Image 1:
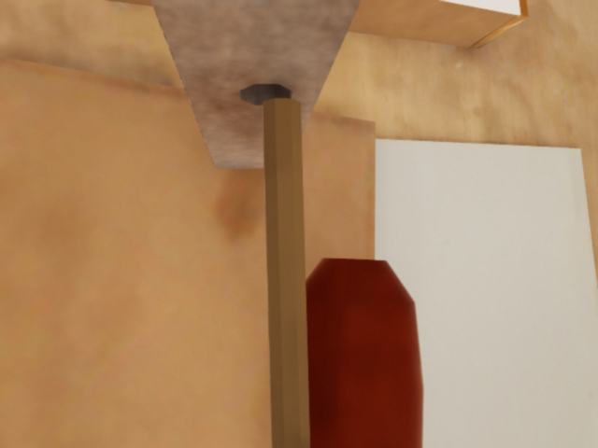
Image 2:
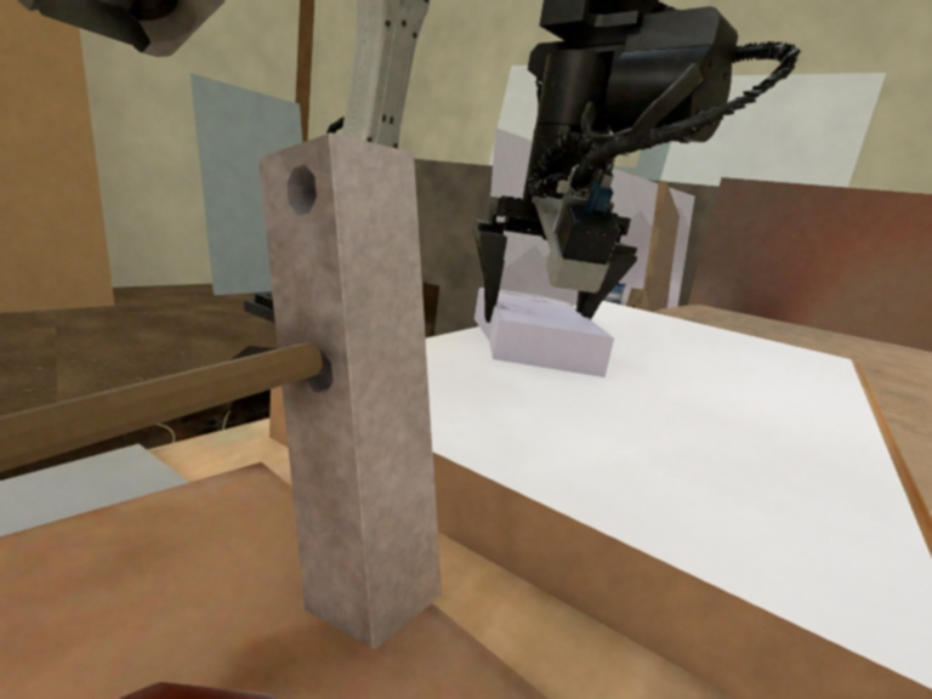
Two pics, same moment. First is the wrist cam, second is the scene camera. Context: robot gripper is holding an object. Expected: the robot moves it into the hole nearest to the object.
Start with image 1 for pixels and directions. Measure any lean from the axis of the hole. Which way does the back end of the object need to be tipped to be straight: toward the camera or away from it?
The back end needs to be tipped toward the camera.
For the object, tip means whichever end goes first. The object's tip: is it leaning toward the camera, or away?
toward
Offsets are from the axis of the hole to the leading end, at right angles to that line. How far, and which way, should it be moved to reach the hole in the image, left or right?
3 mm left
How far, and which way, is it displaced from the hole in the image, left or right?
3 mm right
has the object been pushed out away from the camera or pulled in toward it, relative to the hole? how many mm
pulled in toward the camera, 4 mm
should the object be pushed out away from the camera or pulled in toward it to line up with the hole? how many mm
pushed out away from the camera, 4 mm
